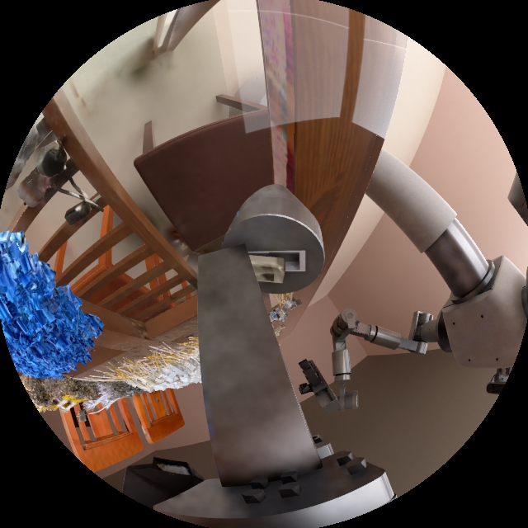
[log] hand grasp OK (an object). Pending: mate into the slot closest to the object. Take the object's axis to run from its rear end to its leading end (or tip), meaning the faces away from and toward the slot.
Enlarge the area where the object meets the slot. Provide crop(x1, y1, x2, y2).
crop(200, 220, 330, 350)
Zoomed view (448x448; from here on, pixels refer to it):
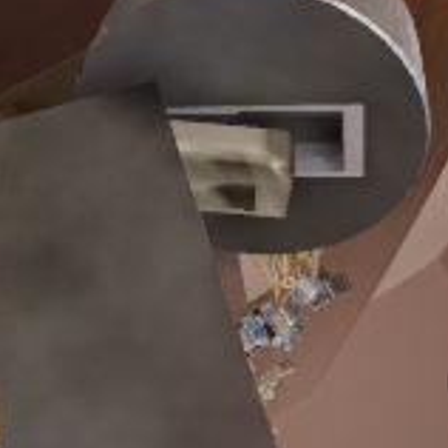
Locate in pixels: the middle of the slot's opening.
(247,143)
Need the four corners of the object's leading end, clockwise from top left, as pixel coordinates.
(105,114), (294,131), (285,181), (110,166)
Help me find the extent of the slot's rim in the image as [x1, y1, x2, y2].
[146, 111, 344, 171]
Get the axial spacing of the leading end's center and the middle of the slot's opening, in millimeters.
1.4 mm
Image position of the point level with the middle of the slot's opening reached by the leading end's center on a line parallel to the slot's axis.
(199,143)
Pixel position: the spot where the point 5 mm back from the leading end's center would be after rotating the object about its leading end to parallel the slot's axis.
(192,172)
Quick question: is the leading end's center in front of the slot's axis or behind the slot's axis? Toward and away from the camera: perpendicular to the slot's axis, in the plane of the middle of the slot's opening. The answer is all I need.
behind
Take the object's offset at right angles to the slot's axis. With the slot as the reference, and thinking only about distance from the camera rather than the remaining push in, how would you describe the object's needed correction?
Closer to the camera
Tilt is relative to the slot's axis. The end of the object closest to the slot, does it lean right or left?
It leans left.
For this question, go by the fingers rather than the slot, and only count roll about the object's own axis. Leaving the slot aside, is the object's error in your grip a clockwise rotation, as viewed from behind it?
Yes
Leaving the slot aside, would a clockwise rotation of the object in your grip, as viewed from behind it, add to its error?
Yes
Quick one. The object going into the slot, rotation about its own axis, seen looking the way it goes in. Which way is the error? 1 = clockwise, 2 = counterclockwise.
1
